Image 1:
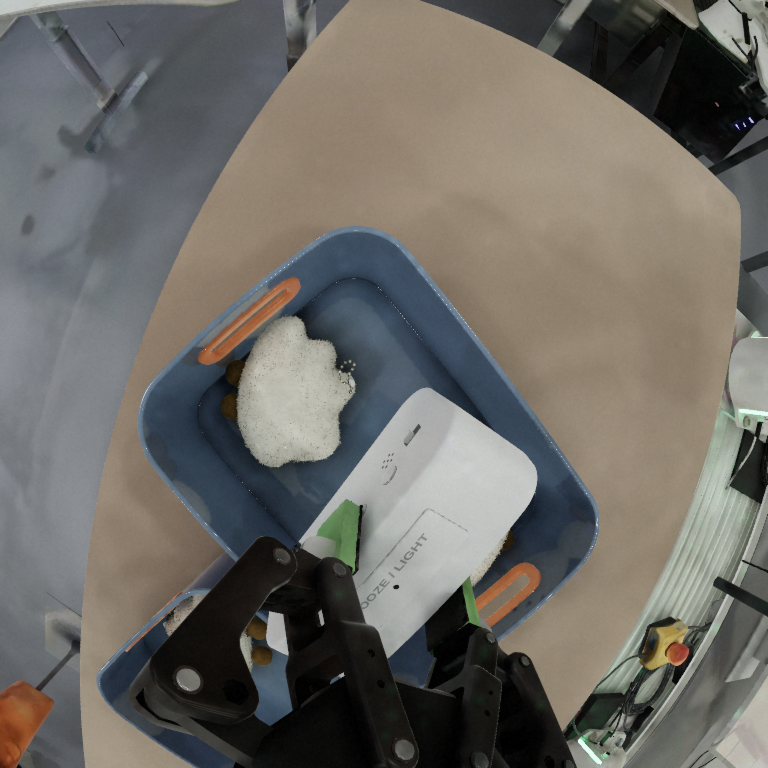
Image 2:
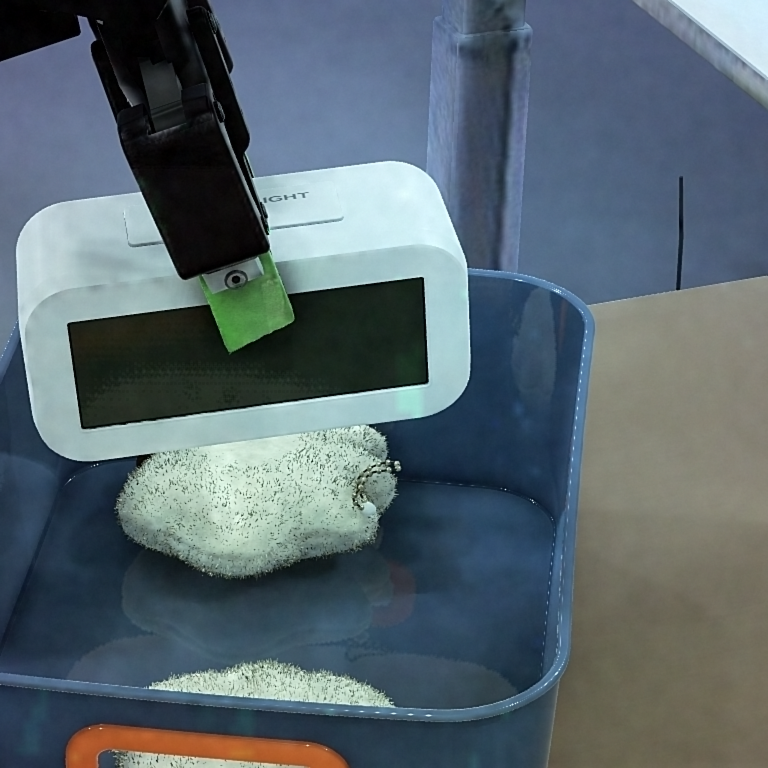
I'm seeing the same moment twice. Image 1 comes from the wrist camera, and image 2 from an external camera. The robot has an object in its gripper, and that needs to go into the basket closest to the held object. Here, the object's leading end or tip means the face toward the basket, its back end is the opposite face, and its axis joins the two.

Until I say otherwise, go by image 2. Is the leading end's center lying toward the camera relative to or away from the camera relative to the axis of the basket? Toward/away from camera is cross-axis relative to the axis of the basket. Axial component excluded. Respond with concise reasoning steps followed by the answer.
Image 2: leading end at (250, 399), basket at (273, 460)
Image 1: leading end at (375, 507), basket at (386, 491)
Let g be the gap along the axis, d the offset away from image 2's camera, and s the offset to the right in image 2
s ≈ -7.5 mm
In image 2 it looks 19.4 mm out along the axis: 0.86 g + 0.51 d = 19.4
In image 1 it looks 5.6 mm out along the axis: 0.29 g - 0.87 d - 0.4 s = 5.6
Solving: g = 20.3 mm, d = 3.8 mm
=> away
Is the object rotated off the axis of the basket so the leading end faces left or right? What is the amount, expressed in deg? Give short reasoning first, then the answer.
Leading end at (250, 399)
20 mm back along its center line: (246, 349)
If it were straight, that would be at (251, 344)
The difference has a component of 5.4 px left
At about 3.16 px/mm, that's 5.4 / 3.16 = 1.7 mm
Its back end leans asin(1.7 / 20) = 5° that way, so its leading end points right
=> right, 5°
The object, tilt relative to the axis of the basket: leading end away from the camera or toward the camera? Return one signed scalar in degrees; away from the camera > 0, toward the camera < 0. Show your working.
If it were straight, the object would be seen about 61° from end-on
It's seen about 53° from end-on
Its back end leans 61 - 53 = 8° toward the camera, so its leading end points away from the camera
=> 8
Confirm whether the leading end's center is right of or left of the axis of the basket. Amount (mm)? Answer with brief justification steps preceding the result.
Leading end at (250, 399), basket at (273, 460)
Gap along the axis ≈ 20.3 mm
Pushed straight in, it lands at (250, 454)
Its miss has a component of 23.2 px left
Scale that way ≈ 3.1 px/mm
Offset = 23.2 / 3.1 = 7.5 mm
=> left, 7.5 mm
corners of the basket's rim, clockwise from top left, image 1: (122, 415), (365, 208), (609, 530), (402, 699)
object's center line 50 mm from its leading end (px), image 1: (391, 558)
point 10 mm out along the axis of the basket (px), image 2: (273, 433)
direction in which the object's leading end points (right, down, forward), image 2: [0.05, 0.80, 0.60]
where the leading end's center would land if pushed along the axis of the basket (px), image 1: (372, 496)
